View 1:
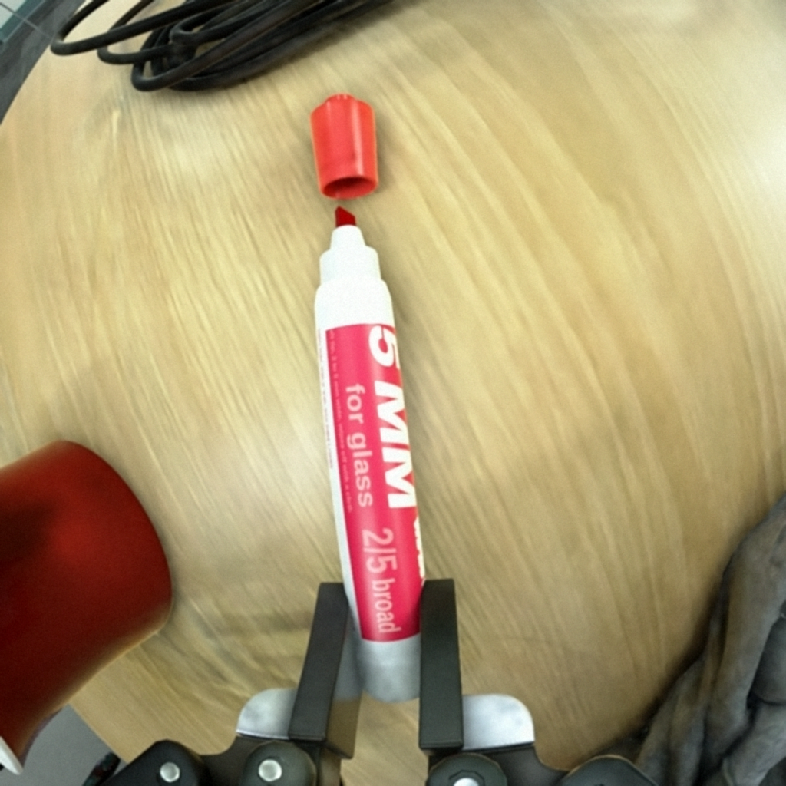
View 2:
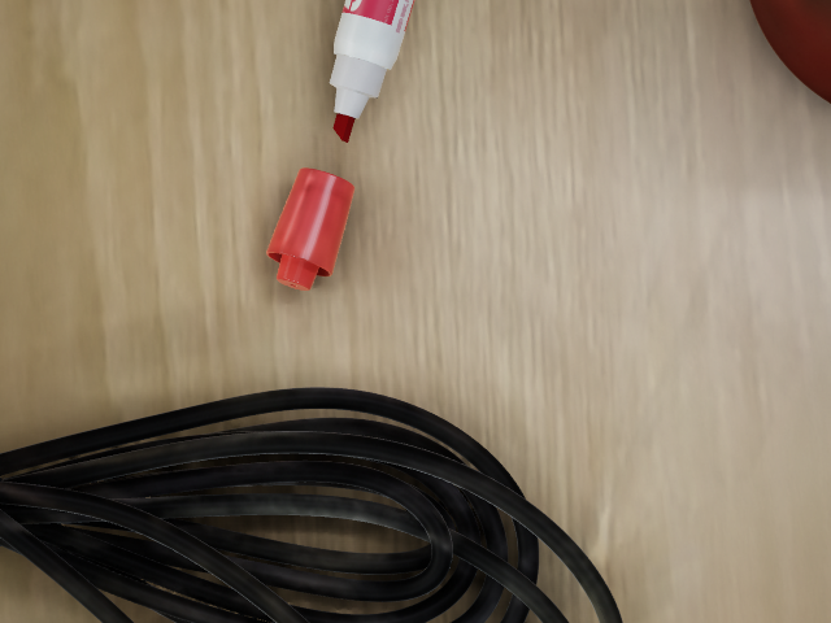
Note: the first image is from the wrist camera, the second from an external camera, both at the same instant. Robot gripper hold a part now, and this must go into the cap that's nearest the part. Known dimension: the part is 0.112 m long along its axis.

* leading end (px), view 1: (341,208)
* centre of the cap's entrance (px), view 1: (348,188)
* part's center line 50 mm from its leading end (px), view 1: (361,425)
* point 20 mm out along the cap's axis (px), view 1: (355,260)
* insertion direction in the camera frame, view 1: [-0.11, -0.99, -0.10]
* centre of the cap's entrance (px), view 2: (327,178)
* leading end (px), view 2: (341,140)
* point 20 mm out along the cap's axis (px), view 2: (351,105)
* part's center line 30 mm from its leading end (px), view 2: (375,26)
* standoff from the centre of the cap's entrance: 0.0088 m
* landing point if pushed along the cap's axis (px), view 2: (330,173)
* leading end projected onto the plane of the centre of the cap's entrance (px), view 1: (338,176)
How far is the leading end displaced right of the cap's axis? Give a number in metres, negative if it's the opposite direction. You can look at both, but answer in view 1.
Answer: -0.0023
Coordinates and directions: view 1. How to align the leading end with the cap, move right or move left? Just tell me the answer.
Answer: right
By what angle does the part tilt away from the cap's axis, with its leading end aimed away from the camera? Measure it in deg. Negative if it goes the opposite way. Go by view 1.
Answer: 10
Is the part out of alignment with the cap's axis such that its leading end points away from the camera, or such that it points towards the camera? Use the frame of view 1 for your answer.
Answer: away
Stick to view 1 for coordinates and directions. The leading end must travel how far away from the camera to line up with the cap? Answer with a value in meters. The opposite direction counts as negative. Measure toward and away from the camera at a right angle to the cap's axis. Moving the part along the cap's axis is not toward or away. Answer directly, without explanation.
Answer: 0.0077
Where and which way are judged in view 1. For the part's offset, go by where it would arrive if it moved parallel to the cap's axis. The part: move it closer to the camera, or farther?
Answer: Farther
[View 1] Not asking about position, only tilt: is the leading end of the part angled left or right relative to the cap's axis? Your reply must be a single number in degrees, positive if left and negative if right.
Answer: -1
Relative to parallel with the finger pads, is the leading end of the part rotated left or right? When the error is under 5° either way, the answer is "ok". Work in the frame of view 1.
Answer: ok
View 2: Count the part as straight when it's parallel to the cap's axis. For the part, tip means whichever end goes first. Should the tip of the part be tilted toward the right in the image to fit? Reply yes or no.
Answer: no
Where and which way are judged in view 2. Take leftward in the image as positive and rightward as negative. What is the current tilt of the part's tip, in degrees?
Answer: -2°
